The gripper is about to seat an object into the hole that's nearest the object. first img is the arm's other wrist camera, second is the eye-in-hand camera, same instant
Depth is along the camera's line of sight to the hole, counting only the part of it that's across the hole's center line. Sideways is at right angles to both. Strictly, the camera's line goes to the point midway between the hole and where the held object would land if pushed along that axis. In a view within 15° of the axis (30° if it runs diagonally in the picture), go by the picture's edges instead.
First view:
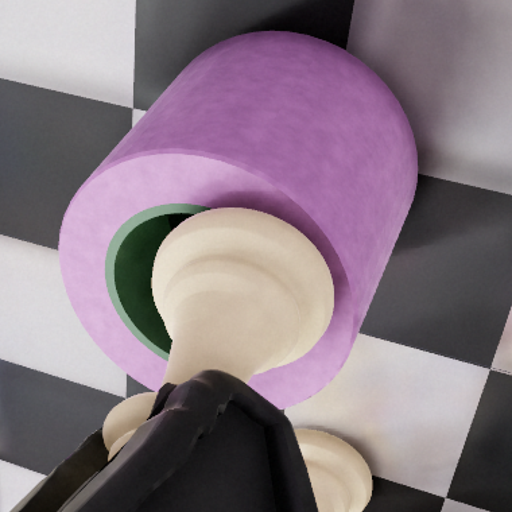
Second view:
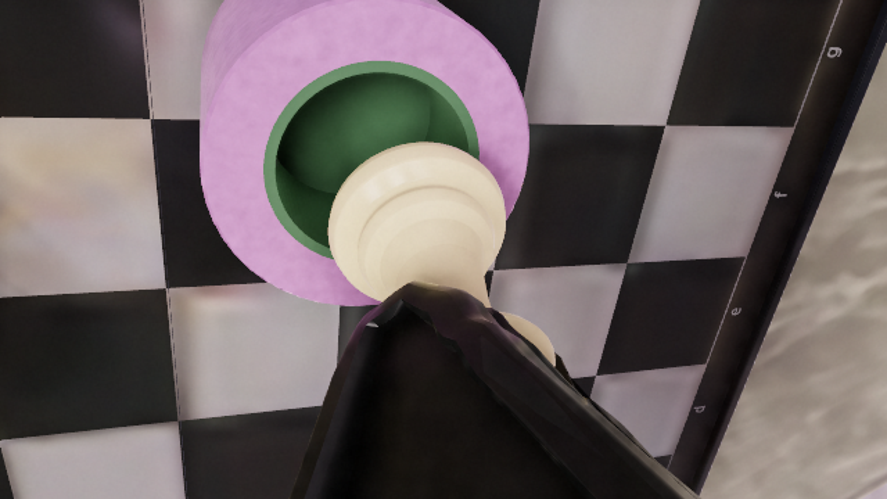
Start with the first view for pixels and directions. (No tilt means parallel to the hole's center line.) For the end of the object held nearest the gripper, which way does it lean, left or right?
right
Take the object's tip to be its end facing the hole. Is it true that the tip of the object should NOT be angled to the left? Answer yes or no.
yes
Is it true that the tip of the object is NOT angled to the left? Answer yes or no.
no
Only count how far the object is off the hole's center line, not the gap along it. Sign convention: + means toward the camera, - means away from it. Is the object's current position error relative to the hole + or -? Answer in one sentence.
The error is +.
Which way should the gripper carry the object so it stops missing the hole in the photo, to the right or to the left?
It should carry it to the left.
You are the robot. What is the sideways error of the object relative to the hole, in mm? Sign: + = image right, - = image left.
+4.6 mm
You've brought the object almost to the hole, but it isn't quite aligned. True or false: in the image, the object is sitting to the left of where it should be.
False
